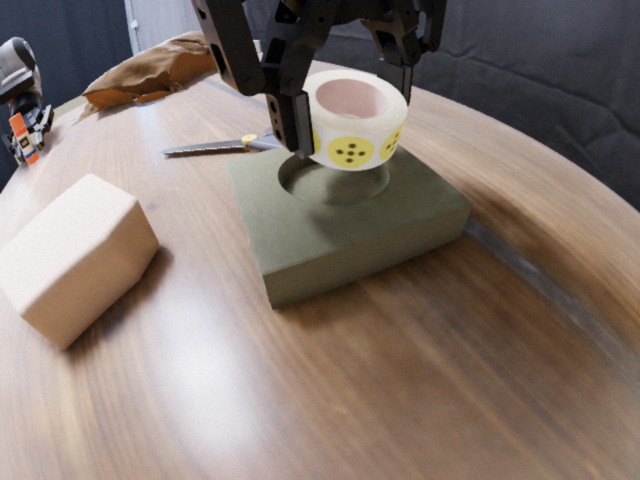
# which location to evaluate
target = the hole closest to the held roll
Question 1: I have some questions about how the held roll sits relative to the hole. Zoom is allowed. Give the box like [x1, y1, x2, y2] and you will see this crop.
[220, 10, 440, 230]
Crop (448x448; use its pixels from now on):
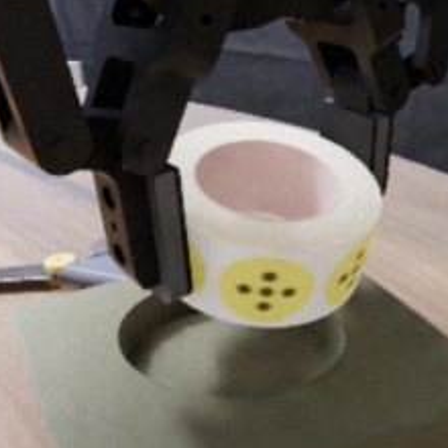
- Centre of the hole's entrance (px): [231, 327]
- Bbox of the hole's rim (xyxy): [117, 277, 344, 396]
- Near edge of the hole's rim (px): [227, 396]
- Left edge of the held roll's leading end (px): [151, 242]
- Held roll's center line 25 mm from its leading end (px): [267, 183]
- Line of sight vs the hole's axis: 59°
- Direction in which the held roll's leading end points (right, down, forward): [-0.05, 0.45, 0.89]
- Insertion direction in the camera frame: [0.02, 0.70, 0.71]
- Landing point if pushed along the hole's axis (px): [255, 301]
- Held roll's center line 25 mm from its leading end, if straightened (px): [258, 171]

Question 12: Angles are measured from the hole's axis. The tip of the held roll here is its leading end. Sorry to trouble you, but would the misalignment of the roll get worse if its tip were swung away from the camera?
Yes

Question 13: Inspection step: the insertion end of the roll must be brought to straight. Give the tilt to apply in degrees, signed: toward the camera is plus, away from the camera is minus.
18°

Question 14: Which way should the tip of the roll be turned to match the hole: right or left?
Right

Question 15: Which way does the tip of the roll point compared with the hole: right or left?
Left

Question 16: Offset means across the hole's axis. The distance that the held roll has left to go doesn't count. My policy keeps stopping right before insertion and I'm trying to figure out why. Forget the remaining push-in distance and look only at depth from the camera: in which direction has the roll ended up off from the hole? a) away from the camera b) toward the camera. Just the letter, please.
a
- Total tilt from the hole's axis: 18°
